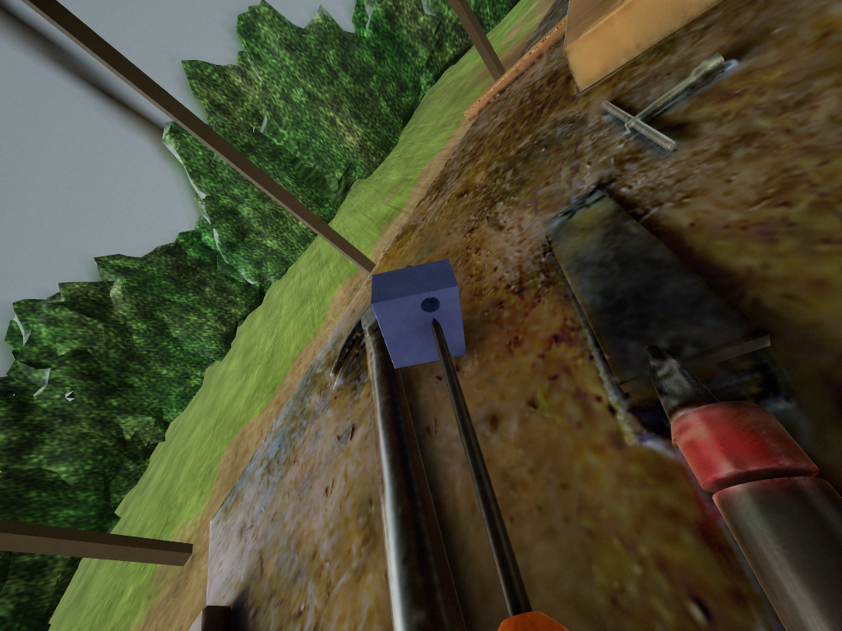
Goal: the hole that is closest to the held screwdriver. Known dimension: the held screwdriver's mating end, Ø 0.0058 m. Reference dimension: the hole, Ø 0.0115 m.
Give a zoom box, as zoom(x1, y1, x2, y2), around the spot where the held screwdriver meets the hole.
zoom(370, 260, 470, 360)
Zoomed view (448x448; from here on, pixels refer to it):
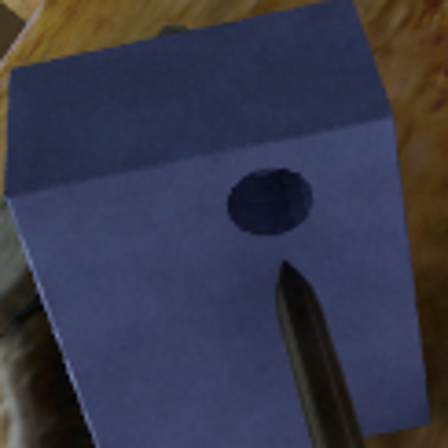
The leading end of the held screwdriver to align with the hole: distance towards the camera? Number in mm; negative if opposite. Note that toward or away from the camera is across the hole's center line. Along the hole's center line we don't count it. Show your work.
Leading end at (284, 264), hole at (270, 202)
Gap along the axis ≈ 9.2 mm
Pushed straight in, it lands at (275, 219)
Its miss has a component of 18.0 px farther from the camera
Scale that way ≈ 5.89 px/mm
Offset = 18.0 / 5.89 = 3.1 mm
Answer: 3.1
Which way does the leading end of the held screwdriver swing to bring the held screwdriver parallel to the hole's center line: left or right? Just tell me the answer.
Right
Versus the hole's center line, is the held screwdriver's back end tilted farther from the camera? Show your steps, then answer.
If it were straight, the held screwdriver would be seen about 41° from end-on
It's seen about 35° from end-on
Its back end leans 41 - 35 = 6° closer to the camera, so its leading end points farther from the camera
Answer: No
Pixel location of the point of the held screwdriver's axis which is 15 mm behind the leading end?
(305, 332)
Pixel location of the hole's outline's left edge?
(227, 211)
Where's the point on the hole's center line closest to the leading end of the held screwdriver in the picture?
(279, 246)
